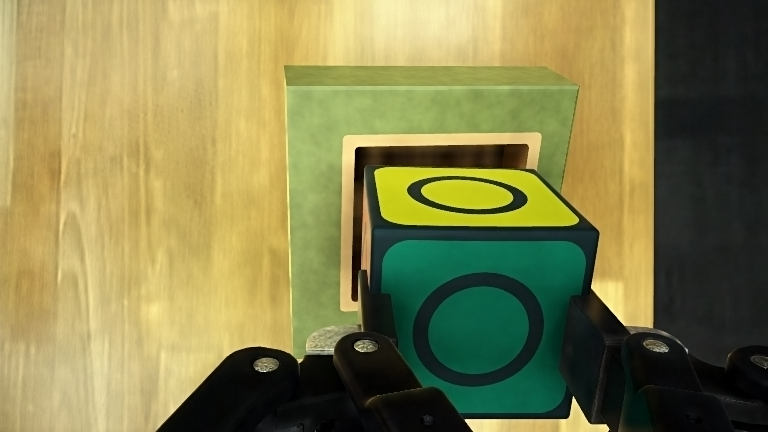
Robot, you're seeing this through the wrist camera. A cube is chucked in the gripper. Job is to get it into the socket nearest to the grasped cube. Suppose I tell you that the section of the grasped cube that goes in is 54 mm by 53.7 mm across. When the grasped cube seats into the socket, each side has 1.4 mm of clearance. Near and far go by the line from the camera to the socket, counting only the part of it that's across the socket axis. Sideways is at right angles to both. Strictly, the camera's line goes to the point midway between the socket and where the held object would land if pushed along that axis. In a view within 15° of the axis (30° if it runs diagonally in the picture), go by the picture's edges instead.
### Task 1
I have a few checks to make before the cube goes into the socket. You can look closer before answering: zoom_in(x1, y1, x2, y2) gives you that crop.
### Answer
zoom_in(230, 40, 620, 430)
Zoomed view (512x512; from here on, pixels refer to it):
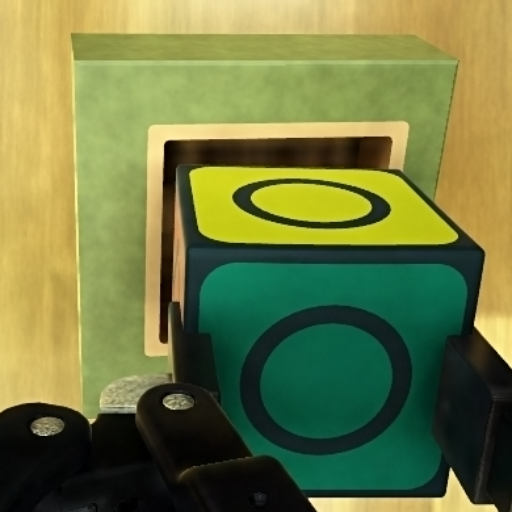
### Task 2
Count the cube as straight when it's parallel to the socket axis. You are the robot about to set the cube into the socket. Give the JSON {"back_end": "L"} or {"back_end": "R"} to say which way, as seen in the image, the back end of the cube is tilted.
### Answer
{"back_end": "L"}
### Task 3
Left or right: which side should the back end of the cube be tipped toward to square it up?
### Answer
Right
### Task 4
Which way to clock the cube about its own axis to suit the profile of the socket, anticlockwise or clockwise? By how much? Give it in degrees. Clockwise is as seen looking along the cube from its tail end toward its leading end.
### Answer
anticlockwise, 1°
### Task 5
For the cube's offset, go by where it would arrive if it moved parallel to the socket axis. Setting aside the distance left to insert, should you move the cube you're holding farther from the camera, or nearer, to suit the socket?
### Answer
Nearer
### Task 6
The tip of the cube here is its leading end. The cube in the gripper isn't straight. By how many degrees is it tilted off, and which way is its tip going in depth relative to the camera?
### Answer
8°, tip away from the camera
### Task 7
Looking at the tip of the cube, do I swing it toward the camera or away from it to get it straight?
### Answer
Toward
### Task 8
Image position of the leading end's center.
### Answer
(282, 270)
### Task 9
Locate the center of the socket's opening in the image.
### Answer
(272, 243)
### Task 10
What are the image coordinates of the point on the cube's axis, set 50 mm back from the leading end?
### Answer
(321, 369)
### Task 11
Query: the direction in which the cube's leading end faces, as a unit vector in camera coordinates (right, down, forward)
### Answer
[-0.06, -0.34, 0.94]
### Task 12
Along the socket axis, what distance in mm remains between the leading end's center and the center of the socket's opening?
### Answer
8.2 mm
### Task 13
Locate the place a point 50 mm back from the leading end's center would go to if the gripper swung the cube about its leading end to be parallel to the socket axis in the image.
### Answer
(347, 392)
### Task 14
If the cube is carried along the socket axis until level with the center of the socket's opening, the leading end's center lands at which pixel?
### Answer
(274, 254)
